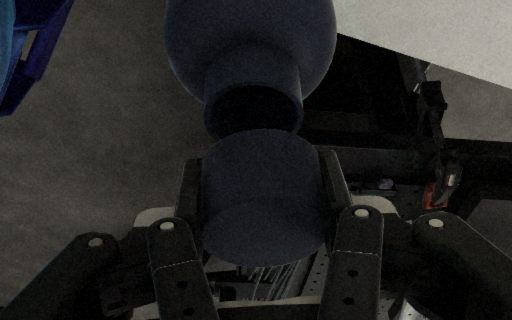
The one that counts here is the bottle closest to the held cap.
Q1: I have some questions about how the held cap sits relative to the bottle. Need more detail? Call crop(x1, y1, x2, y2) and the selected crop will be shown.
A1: crop(140, 10, 380, 250)
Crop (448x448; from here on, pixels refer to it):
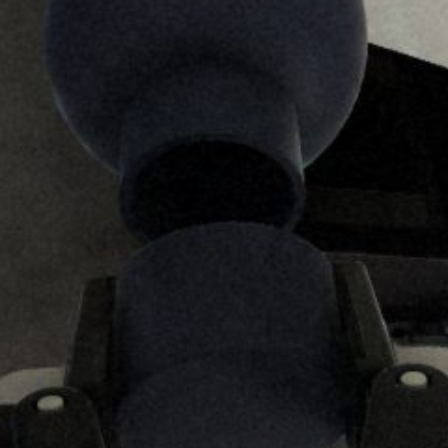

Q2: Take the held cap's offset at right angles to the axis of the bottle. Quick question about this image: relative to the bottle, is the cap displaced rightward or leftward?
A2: It's displaced rightward.

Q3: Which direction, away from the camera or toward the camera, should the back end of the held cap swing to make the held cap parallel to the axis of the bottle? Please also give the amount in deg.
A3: toward, 1°

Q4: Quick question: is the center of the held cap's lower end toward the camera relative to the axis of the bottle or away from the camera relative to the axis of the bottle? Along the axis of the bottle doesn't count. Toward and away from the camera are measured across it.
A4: away

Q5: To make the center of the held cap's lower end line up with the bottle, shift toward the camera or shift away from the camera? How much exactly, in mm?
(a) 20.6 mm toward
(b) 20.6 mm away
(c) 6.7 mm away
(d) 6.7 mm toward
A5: d
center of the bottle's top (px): (212, 202)
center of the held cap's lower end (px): (224, 294)
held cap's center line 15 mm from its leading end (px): (229, 360)
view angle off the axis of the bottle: 46°
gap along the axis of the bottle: 17.8 mm
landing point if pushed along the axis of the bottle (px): (221, 225)
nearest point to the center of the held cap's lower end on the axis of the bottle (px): (215, 272)
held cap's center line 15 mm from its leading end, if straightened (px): (227, 359)
